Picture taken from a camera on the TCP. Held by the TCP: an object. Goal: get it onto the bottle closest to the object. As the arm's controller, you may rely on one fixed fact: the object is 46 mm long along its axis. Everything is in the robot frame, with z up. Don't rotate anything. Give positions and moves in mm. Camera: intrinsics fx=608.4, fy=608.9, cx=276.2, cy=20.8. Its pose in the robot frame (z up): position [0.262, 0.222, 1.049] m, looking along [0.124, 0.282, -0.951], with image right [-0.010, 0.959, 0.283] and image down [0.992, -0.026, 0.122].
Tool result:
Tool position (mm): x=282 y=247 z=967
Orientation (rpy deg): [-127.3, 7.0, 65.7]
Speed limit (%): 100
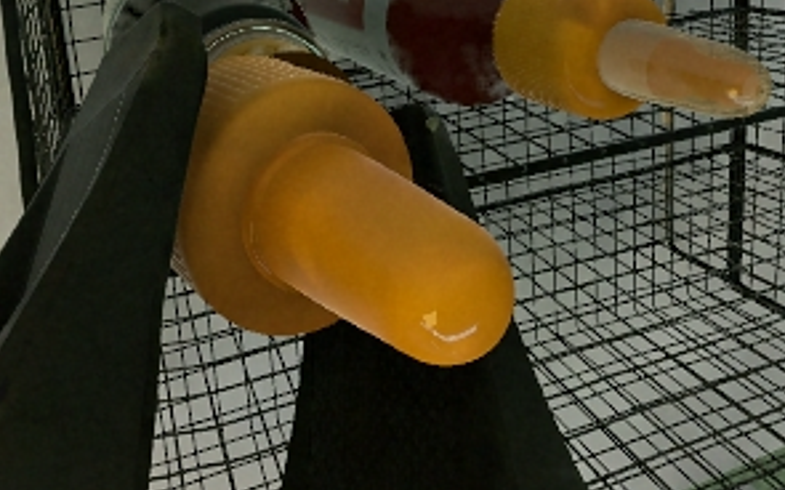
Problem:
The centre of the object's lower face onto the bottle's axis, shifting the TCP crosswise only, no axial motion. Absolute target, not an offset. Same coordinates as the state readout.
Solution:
x=280 y=257 z=967
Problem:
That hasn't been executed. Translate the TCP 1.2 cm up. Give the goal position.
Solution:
x=282 y=247 z=979
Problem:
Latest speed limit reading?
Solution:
100%
